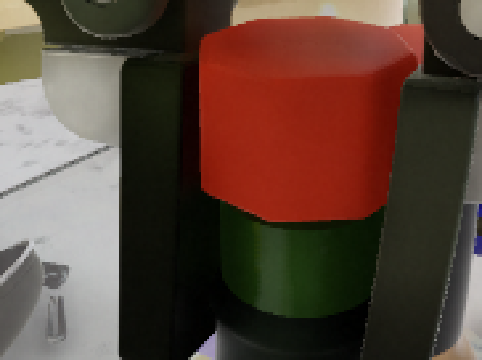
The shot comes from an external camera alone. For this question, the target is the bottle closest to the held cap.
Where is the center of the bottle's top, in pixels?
(304, 182)
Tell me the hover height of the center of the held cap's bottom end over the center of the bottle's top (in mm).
2.9 mm
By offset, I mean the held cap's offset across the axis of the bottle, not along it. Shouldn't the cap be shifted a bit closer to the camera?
No
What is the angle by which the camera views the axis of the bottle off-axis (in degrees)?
60°
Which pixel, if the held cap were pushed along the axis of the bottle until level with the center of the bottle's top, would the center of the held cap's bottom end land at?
(305, 190)
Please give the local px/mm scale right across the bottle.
8.6
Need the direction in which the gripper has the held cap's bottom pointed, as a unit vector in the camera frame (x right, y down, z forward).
[0.11, 0.90, 0.42]
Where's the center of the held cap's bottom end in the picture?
(305, 167)
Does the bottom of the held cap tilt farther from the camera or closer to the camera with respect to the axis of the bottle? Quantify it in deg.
Closer, 1°
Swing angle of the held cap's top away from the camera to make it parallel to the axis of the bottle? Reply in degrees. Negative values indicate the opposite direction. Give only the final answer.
-1
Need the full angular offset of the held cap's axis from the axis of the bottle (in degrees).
1°
